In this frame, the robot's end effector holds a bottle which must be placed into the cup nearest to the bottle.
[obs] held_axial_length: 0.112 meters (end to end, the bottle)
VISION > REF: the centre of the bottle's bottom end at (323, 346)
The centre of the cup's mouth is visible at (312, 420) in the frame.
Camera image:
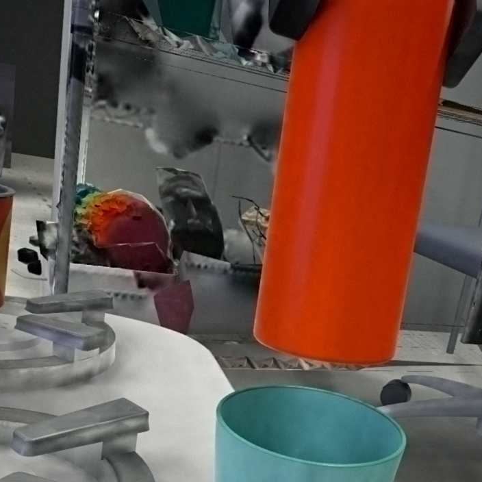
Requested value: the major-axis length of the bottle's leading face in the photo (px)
143 px
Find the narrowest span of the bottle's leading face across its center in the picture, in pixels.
30 px
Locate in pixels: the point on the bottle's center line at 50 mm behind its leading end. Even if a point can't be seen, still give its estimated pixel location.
(357, 136)
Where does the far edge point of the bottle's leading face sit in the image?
(326, 333)
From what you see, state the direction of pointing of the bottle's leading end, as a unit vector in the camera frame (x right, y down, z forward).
[-0.16, 0.96, 0.21]
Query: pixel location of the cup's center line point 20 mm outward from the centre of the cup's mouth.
(326, 346)
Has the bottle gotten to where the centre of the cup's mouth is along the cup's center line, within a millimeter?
No
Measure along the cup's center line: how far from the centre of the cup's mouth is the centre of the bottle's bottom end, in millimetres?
19.9 mm
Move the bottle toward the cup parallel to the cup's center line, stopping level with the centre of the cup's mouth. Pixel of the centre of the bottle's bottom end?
(309, 420)
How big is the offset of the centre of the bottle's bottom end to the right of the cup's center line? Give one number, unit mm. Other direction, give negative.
-0.7
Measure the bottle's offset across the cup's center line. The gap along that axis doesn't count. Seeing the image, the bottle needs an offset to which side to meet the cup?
The right
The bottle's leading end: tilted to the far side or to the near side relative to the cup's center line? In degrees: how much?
Near side, 4 degrees
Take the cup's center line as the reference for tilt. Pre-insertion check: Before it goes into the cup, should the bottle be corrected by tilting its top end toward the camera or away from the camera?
Its top end should be tilted 4° toward the camera.
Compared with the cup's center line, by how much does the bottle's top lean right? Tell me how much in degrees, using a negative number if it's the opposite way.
-2
